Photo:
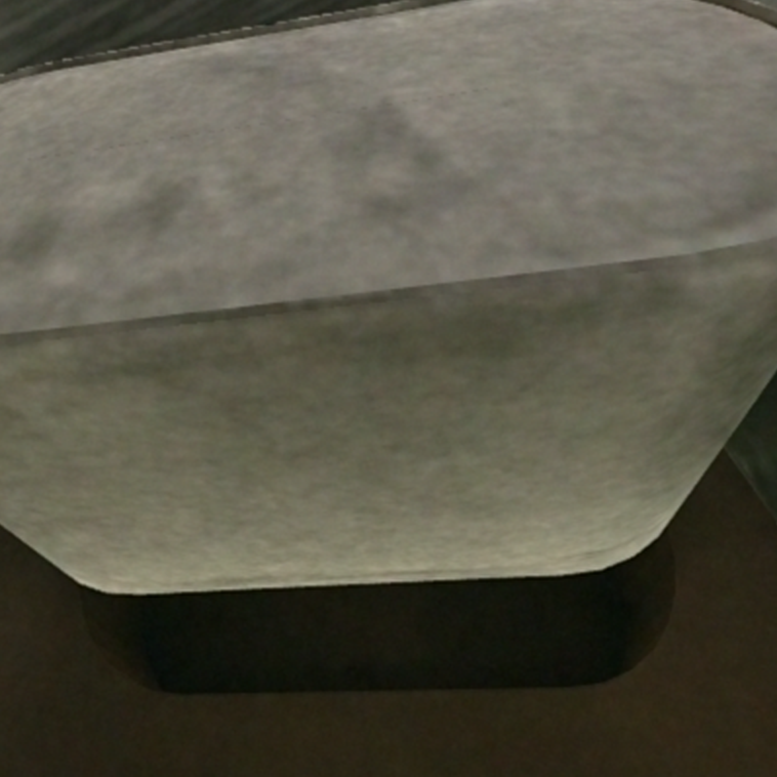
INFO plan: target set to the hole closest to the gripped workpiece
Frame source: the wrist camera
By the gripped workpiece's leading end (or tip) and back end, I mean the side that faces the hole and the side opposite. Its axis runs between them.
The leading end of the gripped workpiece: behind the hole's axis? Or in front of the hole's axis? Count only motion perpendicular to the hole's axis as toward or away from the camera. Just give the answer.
Behind

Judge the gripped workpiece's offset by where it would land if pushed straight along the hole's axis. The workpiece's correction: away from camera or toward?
Toward the camera.
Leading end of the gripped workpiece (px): (328, 421)
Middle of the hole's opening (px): (350, 511)
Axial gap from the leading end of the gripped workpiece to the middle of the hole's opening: 18 mm
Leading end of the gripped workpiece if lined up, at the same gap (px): (334, 448)
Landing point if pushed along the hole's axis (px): (344, 486)
